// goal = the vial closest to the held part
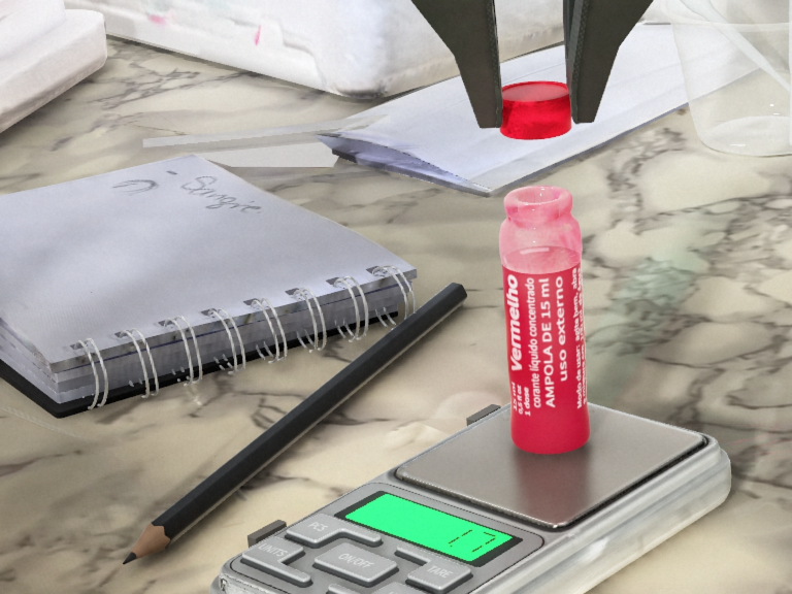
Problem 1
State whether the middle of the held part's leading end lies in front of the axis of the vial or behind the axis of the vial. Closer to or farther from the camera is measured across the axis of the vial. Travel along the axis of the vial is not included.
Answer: In front
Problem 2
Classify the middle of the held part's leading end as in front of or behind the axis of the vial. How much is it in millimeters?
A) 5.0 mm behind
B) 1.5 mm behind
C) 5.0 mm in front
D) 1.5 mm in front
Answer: C
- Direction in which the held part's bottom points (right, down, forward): [0.07, 0.94, 0.34]
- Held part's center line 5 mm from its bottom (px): (534, 108)
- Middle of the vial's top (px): (538, 195)
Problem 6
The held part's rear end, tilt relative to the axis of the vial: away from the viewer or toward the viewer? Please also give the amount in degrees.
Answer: Away, 1°
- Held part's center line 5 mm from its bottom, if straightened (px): (534, 108)
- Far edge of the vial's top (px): (537, 184)
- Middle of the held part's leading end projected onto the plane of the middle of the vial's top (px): (539, 202)
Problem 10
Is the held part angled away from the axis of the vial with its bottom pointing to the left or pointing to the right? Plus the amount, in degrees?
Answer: 0°
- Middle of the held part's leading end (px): (535, 130)
